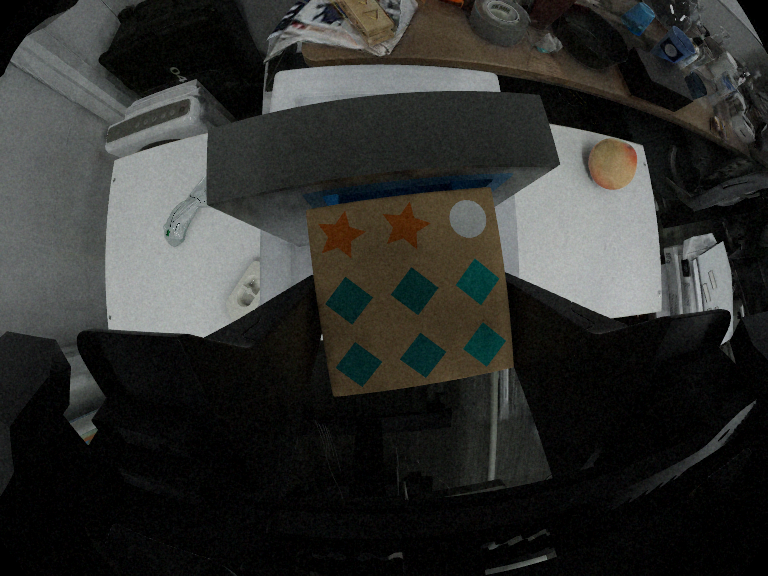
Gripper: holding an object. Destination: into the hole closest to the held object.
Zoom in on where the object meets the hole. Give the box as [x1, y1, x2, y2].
[130, 40, 500, 410]
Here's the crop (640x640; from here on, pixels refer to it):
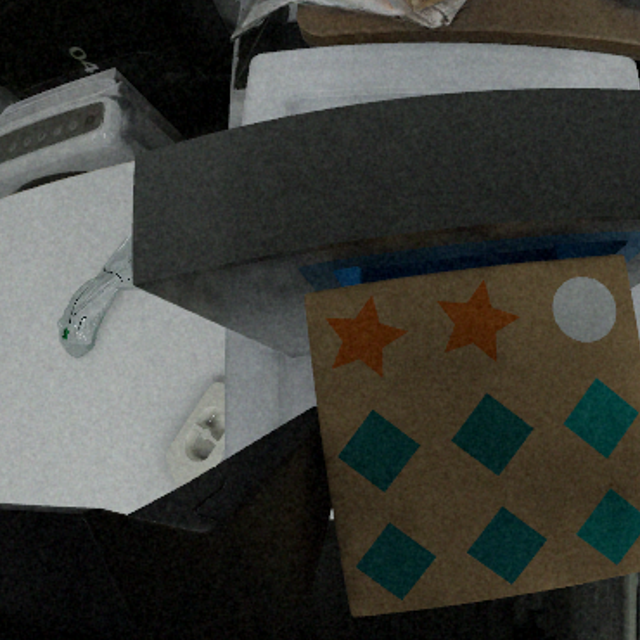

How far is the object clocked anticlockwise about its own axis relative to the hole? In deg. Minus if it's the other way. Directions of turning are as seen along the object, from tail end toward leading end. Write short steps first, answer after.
Across its leading end, its midline runs from (331, 318) to (583, 287)
Matched to the hole, that would run from (331, 318) to (583, 287)
So it's rolled about 0°
=> 0

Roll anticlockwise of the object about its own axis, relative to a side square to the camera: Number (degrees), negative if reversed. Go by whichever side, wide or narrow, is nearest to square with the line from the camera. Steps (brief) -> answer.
Across its leading end, its midline runs from (331, 318) to (583, 287)
Square to the camera, that would run from (333, 320) to (586, 285)
So it's rolled about 5° clockwise
=> -5

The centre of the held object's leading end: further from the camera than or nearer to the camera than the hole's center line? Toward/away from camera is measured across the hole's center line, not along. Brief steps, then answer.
Leading end at (459, 300), hole at (473, 287)
Gap along the axis ≈ 5.2 mm
Pushed straight in, it lands at (456, 278)
Its miss has a component of 11.7 px nearer to the camera
Scale that way ≈ 1.01 px/mm
Offset = 11.7 / 1.01 = 11.6 mm
=> nearer

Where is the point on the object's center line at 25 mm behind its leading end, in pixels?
(475, 411)

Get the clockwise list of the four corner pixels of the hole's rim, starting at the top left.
(330, 270), (632, 239), (562, 301), (365, 324)

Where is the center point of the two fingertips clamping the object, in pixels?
(473, 427)

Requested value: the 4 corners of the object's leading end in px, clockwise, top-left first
(301, 288), (626, 250), (555, 311), (350, 337)

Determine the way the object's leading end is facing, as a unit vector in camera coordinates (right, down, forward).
[-0.13, -0.99, -0.02]

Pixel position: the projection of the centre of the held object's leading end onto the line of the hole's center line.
(476, 308)
